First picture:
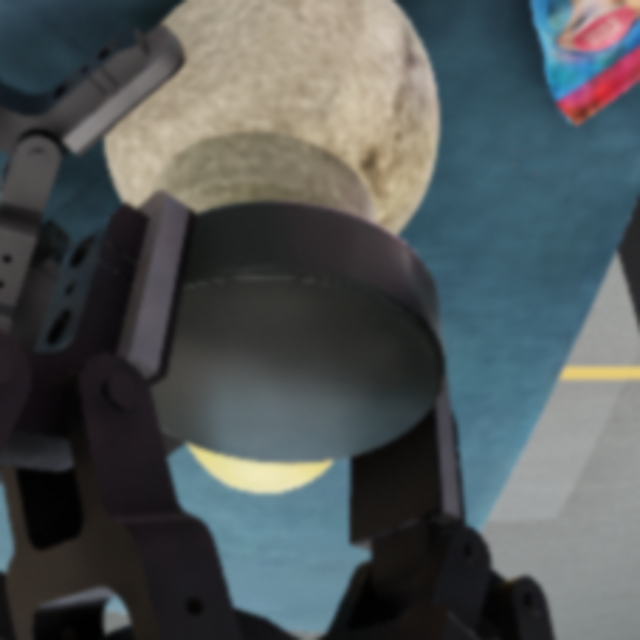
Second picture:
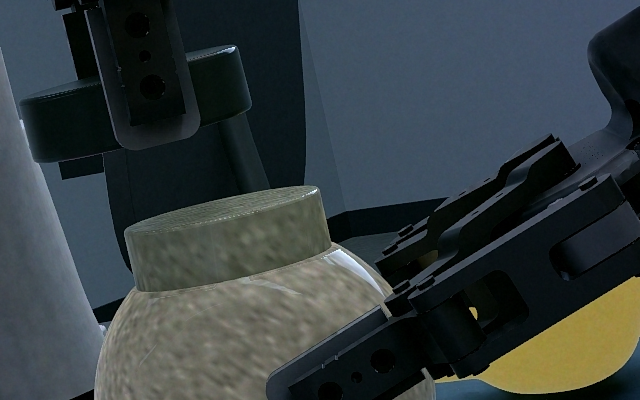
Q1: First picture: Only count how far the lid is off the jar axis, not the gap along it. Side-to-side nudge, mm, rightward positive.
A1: -6.5 mm
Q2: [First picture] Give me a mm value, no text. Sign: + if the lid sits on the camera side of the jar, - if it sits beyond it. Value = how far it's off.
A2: 16.2
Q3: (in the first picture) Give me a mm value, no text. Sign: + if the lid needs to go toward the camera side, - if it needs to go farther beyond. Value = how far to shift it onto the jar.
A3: -16.2
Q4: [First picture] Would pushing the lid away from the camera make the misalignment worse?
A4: No
